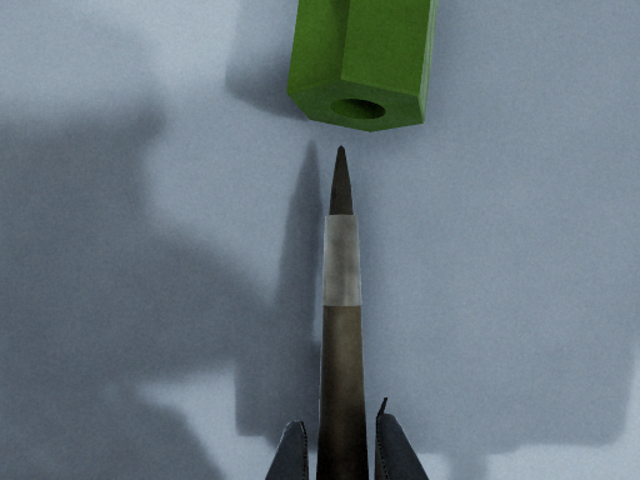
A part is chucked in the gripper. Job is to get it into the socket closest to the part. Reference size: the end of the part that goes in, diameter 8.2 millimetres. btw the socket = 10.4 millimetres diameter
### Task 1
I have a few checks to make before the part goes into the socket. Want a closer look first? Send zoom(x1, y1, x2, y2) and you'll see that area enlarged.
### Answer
zoom(250, 60, 460, 270)
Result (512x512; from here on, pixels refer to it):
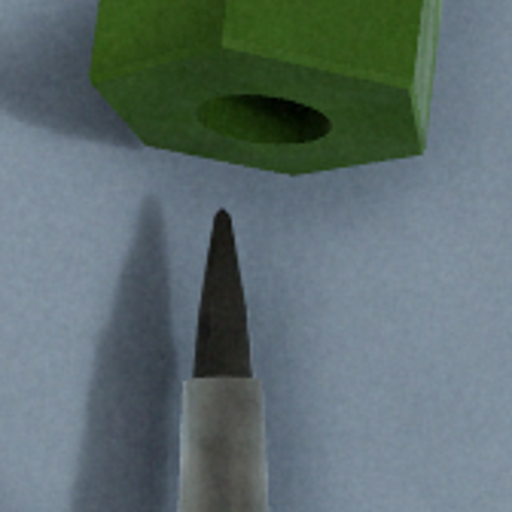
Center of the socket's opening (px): (262, 121)
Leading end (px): (222, 205)
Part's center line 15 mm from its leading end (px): (222, 362)
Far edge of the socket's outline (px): (258, 143)
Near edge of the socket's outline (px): (266, 95)
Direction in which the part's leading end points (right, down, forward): [0.00, -1.00, 0.08]
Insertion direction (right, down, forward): [0.13, -0.99, 0.06]
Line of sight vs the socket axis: 71 deg
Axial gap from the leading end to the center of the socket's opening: 1.4 mm
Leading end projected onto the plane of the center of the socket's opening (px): (223, 191)
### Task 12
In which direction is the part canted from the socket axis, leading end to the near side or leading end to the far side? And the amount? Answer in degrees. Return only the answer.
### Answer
1 deg to the far side
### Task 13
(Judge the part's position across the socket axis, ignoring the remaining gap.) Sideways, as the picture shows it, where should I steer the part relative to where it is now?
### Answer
Further right
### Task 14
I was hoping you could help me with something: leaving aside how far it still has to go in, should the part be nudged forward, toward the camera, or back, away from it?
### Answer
forward
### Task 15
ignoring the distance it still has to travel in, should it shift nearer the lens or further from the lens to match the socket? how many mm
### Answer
nearer the lens, 20.3 mm
